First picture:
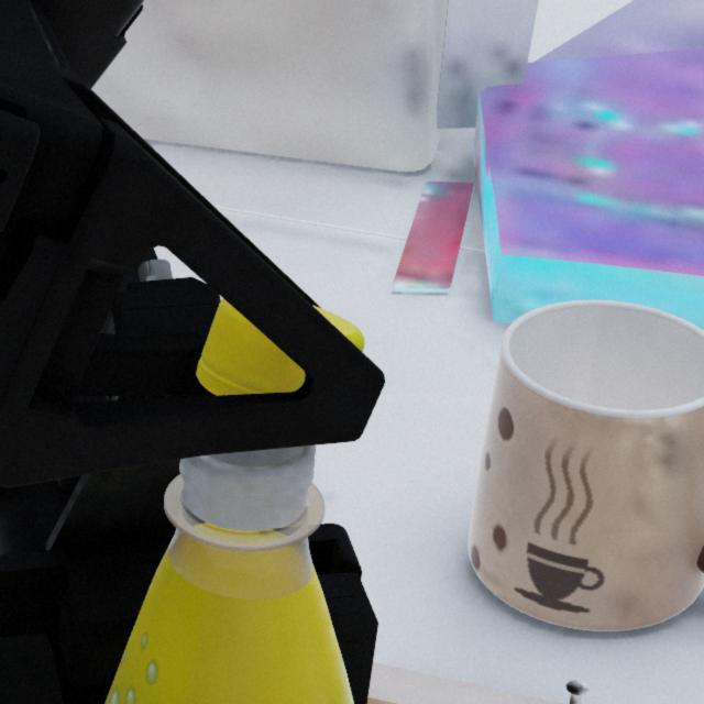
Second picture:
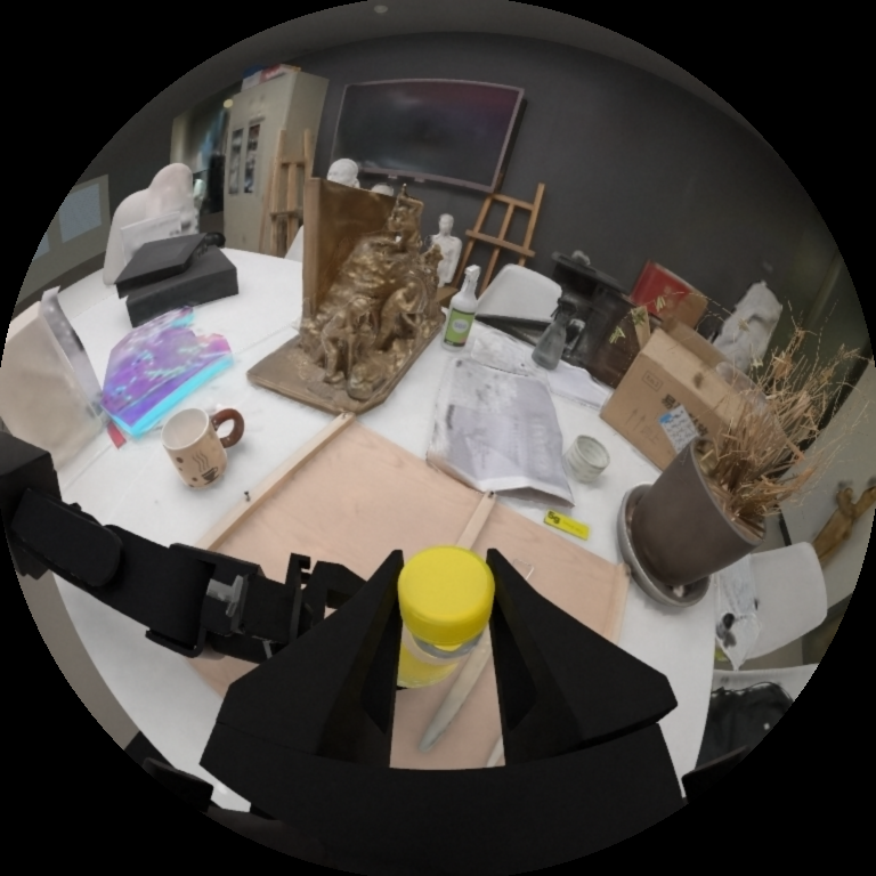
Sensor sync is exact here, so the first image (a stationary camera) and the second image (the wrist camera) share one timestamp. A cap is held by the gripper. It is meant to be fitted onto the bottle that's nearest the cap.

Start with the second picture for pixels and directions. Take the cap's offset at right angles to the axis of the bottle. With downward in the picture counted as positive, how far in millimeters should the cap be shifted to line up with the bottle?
+4.7 mm

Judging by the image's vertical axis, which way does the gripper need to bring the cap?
Down

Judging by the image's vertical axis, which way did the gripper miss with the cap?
Up

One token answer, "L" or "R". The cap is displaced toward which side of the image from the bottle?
L

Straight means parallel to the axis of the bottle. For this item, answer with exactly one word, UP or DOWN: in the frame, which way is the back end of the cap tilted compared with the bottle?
UP

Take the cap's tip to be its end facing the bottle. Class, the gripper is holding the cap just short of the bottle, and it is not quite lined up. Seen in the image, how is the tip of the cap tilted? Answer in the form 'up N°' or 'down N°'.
down 16°

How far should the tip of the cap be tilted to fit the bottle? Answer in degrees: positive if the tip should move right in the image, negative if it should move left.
-12°
